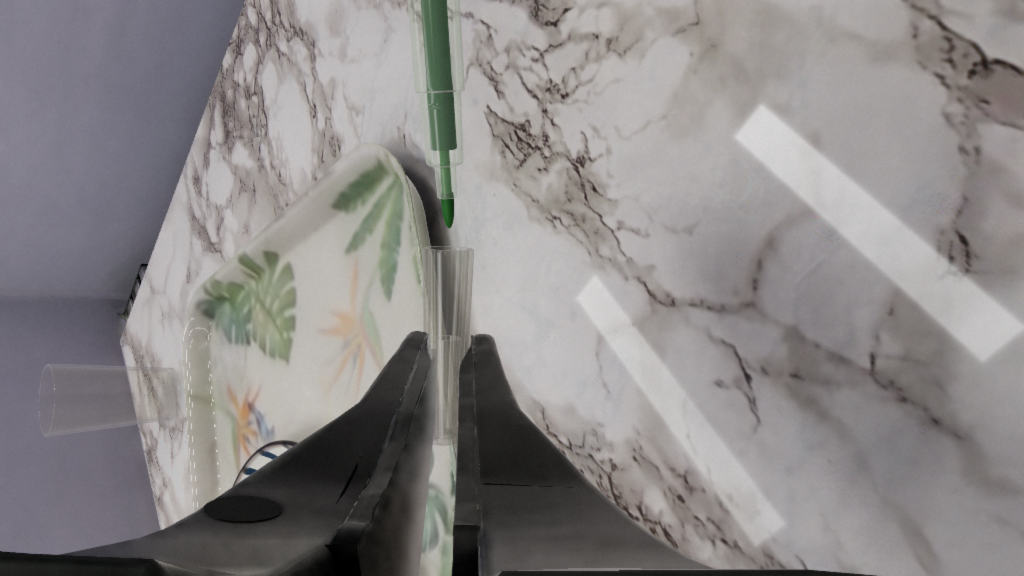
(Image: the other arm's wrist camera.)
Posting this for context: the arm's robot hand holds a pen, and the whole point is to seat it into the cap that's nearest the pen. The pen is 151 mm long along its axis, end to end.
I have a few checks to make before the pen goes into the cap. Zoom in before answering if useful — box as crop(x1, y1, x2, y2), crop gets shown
crop(320, 70, 530, 280)
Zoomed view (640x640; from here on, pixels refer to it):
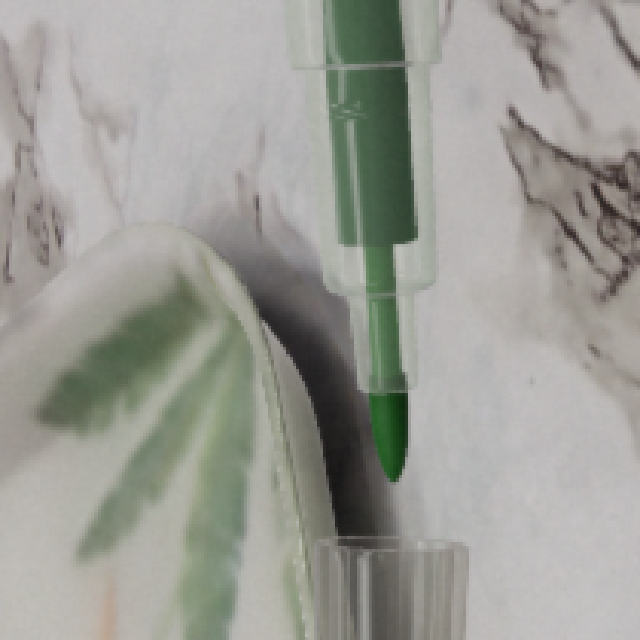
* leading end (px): [394, 482]
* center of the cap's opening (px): [392, 544]
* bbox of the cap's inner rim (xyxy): [328, 538, 454, 549]
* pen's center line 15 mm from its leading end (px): [379, 256]
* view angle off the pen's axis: 79°
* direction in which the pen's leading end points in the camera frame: [0.04, 0.96, 0.28]
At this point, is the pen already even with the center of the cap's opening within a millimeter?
no
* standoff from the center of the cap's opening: 4.2 mm
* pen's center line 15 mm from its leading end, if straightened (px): [400, 255]
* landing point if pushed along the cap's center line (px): [392, 544]
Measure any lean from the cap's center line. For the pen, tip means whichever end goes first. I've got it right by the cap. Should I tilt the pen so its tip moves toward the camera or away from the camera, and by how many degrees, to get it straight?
Tip toward the camera, 8°
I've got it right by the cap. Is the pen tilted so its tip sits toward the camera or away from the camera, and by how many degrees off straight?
Tip away from the camera, 8°
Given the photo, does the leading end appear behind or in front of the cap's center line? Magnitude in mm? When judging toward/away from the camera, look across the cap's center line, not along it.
Unclear from this view: somewhere between 7.0 mm in front and 4.0 mm behind. A closer look or another angle would help.
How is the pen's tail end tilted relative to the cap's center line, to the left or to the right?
left
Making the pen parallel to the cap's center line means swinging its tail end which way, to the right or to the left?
right
